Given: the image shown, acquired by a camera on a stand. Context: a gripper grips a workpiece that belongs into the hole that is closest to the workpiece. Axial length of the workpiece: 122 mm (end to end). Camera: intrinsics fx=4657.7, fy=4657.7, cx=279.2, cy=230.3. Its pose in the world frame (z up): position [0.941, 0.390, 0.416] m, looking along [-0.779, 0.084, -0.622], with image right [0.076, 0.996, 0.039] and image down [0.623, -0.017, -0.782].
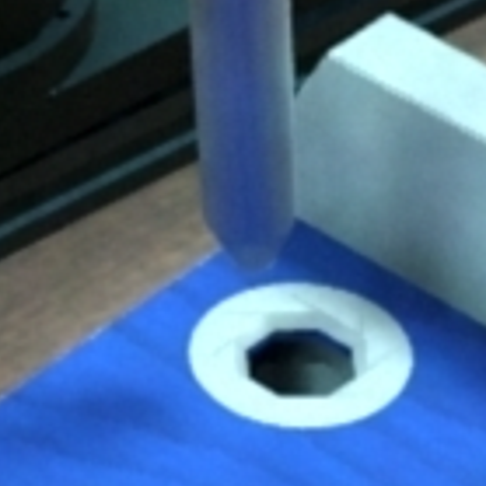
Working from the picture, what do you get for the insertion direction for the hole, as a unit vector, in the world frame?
[0.00, 0.00, -1.00]
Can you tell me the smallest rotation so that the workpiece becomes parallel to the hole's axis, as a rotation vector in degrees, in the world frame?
[-5, -4, 0]
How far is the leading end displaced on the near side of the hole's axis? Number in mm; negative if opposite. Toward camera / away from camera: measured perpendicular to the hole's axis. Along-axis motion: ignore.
2.9
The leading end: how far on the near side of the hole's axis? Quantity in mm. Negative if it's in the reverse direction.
2.9
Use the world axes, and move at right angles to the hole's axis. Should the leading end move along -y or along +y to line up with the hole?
+y
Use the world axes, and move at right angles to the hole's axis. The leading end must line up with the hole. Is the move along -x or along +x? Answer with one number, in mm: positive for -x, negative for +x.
2.4
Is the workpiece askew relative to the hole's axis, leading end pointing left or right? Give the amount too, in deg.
right, 4°
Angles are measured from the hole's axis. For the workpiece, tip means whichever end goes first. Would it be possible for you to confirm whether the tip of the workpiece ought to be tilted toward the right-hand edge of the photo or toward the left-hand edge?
It ought to be tilted toward the left-hand edge.
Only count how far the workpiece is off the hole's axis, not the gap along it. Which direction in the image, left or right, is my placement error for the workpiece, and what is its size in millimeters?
Left, 4.1 mm
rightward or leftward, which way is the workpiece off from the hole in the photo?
leftward
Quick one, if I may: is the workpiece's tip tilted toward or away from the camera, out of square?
Away
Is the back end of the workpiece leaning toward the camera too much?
Yes
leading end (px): [253, 261]
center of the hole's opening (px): [301, 354]
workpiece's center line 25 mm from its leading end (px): [240, 19]
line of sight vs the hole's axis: 50°
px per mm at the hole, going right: 12.3
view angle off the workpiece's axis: 47°
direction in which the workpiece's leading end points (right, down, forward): [0.04, 0.73, 0.68]
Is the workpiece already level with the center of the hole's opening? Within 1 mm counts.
no
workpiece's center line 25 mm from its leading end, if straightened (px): [265, 4]
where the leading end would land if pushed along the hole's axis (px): [248, 374]
